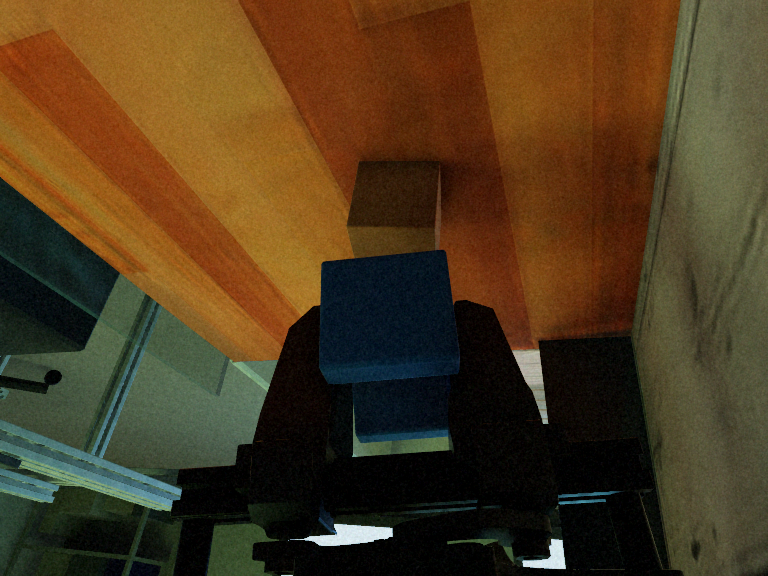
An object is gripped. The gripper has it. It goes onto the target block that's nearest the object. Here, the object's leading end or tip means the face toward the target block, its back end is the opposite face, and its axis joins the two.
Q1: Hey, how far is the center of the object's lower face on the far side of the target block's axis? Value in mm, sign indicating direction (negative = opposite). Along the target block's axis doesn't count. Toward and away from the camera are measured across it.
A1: -15
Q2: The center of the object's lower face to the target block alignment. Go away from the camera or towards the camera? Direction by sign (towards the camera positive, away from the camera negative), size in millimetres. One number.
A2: -15
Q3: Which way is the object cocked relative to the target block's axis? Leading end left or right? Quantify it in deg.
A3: Left, 9°
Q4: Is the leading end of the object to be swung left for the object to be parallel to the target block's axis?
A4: No
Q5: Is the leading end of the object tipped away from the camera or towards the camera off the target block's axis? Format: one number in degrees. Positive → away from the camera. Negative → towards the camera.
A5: 0
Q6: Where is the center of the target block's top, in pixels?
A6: (394, 254)
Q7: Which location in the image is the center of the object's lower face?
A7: (394, 313)
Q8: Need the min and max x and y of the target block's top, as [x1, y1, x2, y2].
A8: [344, 225, 438, 280]
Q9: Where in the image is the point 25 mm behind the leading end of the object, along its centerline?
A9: (399, 398)
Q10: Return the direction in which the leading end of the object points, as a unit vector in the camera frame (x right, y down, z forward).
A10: [-0.05, -0.85, 0.53]
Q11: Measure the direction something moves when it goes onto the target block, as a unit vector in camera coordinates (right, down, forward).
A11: [0.11, -0.84, 0.54]
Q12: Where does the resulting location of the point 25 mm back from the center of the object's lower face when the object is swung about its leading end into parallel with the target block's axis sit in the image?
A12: (384, 397)
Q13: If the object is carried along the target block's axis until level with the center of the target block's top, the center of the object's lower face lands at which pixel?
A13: (403, 228)
